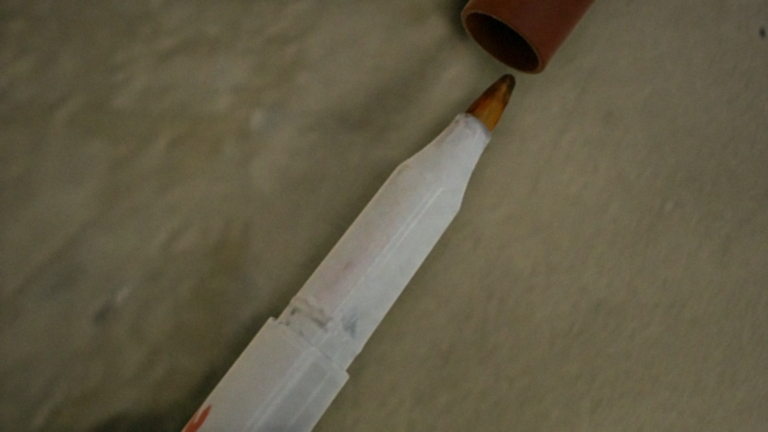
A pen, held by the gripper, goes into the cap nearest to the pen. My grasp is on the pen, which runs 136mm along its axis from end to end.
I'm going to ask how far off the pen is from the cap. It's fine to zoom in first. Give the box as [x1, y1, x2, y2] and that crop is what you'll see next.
[310, 0, 630, 320]
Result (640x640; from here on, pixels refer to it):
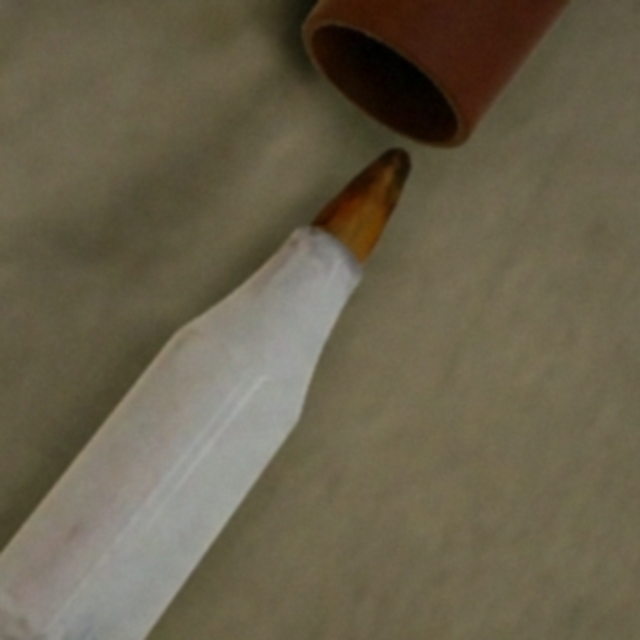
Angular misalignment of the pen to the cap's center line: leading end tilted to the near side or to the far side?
far side
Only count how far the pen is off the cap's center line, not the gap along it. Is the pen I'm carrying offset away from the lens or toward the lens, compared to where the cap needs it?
It's offset away from the lens.
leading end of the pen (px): (404, 152)
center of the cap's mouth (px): (383, 84)
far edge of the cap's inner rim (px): (366, 111)
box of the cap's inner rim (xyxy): [312, 24, 457, 141]
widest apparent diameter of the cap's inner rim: 174 px
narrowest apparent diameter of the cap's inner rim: 66 px
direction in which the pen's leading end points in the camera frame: [0.59, -0.78, 0.23]
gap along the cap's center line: 1.5 mm
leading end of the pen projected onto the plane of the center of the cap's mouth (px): (420, 131)
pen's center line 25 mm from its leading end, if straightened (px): (133, 519)
